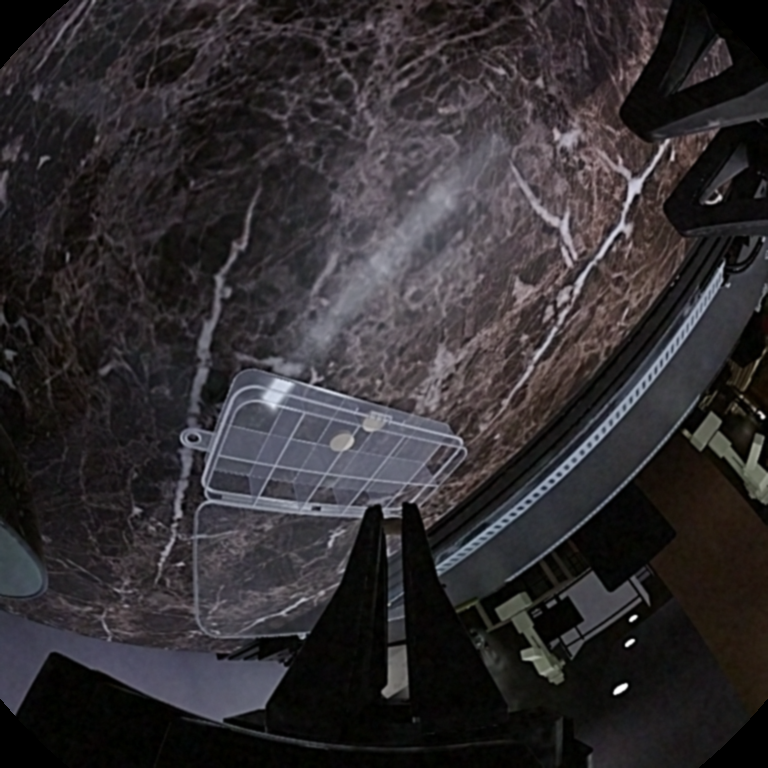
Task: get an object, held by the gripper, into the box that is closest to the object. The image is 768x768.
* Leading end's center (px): [394, 519]
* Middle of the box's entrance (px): [365, 455]
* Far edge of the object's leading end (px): [396, 525]
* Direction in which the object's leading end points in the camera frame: [0.00, -0.68, 0.73]
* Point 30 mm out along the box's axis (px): [390, 508]
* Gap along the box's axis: 35 mm
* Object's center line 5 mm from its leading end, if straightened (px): [398, 530]
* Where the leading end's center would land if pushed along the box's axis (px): [364, 455]
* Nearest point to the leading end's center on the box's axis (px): [394, 519]

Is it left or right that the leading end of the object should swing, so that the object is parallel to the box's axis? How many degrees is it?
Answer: 21.6 degrees left

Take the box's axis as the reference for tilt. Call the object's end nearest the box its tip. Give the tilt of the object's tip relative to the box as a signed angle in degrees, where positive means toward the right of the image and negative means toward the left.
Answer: +21.6°
